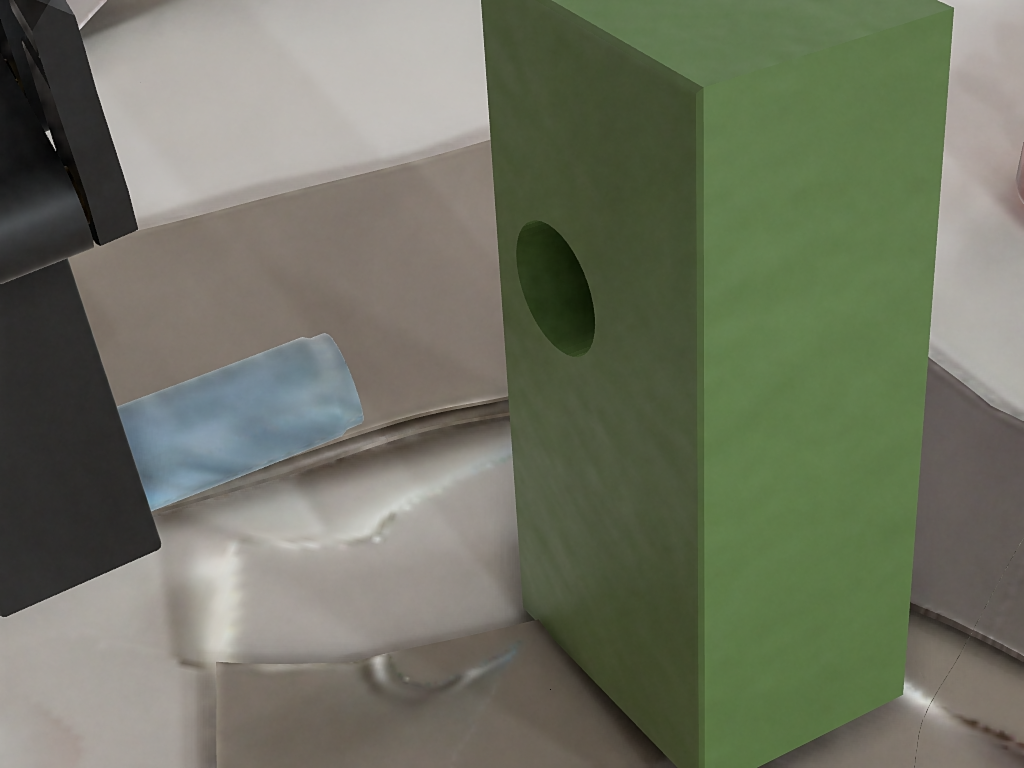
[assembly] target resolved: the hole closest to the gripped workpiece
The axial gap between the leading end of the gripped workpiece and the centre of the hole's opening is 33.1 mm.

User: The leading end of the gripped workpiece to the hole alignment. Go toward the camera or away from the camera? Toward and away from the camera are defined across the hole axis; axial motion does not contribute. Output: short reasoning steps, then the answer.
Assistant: Leading end at (346, 377), hole at (554, 288)
Gap along the axis ≈ 33.1 mm
Pushed straight in, it lands at (542, 306)
Its miss has a component of 17.1 px away from the camera
Scale that way ≈ 2.9 px/mm
Offset = 17.1 / 2.9 = 5.9 mm
So: Toward
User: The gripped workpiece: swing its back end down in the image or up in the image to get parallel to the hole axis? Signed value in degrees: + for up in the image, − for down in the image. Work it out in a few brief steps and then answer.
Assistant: Leading end at (346, 377)
30 mm back along its center line: (148, 453)
If it were straight, that would be at (150, 447)
The difference has a component of 5.5 px down in the image
At about 7.25 px/mm, that's 5.5 / 7.25 = 0.8 mm
Its back end leans asin(0.8 / 30) = 2° that way, so its leading end points up in the image
So: 2
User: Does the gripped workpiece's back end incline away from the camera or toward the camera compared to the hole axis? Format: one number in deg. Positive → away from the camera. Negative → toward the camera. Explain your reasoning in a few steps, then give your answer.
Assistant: If it were straight, the gripped workpiece would be seen about 71° from end-on
It's seen about 78° from end-on
Its back end leans 78 - 71 = 7° away from the camera, so its leading end points toward the camera
So: 7
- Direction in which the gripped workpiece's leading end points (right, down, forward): [0.89, -0.36, 0.28]
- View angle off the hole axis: 64°
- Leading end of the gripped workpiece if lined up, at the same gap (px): (354, 360)
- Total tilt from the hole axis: 7°
